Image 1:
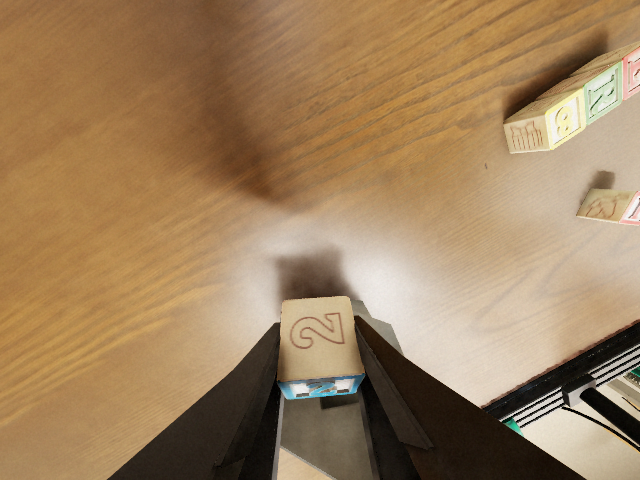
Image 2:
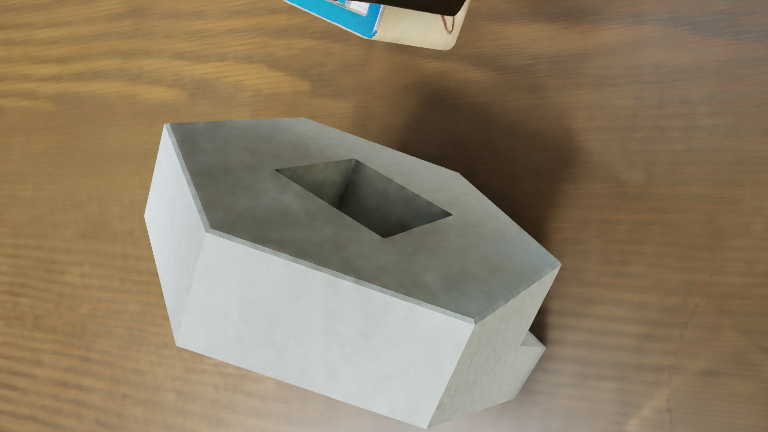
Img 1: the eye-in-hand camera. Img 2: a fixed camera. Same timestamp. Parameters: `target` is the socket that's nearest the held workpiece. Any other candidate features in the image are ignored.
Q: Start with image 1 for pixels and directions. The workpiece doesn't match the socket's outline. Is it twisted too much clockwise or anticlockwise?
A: clockwise
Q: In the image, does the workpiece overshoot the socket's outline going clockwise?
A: Yes.
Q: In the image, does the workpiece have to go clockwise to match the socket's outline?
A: No.
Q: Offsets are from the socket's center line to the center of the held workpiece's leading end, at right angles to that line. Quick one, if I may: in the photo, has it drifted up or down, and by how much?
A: Down, 3 mm
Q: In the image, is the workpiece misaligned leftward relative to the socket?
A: Yes
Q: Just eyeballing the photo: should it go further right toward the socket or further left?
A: It should go further right.
